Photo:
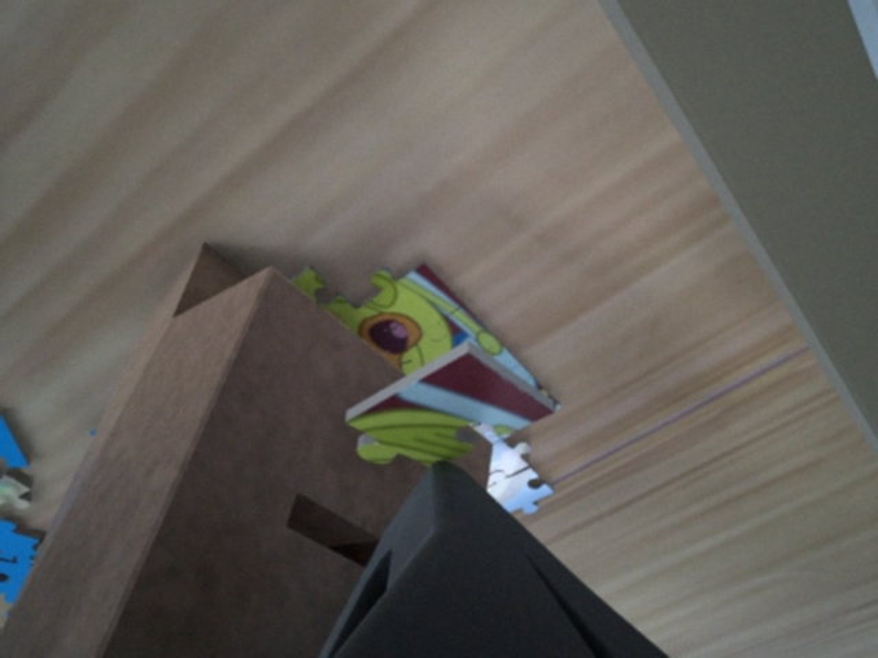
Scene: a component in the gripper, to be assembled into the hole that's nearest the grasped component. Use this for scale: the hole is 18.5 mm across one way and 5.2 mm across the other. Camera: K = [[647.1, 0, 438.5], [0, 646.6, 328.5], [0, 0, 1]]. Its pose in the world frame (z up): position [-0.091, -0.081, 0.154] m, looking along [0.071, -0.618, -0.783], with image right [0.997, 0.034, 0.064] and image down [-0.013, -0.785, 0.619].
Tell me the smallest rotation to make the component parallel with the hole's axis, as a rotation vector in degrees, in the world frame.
[7, -5, -6]
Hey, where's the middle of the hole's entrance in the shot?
[337, 533]
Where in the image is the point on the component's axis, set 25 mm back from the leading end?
[513, 378]
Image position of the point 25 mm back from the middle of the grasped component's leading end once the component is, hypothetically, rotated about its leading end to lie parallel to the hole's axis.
[524, 417]
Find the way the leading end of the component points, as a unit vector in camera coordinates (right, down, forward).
[-0.72, 0.44, 0.54]
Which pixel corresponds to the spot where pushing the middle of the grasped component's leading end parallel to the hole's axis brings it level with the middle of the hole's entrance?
[296, 470]
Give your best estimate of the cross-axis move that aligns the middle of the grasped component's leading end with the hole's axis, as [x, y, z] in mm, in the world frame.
[5.7, -9.4, 4.6]
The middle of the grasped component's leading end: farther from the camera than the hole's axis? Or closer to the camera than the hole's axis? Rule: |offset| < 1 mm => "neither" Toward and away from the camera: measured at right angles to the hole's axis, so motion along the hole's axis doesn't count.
Closer
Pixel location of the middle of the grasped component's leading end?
[365, 453]
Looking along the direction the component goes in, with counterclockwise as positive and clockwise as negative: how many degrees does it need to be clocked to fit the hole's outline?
-3°
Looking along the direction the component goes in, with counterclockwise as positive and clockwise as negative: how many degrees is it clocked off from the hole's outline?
3°
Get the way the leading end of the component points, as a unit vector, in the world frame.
[-0.68, -0.70, -0.19]
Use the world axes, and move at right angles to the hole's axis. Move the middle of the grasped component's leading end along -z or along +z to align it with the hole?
+z
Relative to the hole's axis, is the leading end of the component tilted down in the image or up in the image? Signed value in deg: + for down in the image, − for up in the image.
10
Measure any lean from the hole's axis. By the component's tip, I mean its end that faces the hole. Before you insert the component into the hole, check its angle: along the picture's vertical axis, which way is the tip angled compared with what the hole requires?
Down
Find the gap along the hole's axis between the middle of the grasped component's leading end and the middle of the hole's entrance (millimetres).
14.5 mm
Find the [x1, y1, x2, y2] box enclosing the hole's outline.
[286, 492, 382, 572]
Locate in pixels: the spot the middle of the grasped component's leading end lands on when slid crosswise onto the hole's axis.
[409, 524]
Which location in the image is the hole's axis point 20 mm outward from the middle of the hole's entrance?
[440, 520]
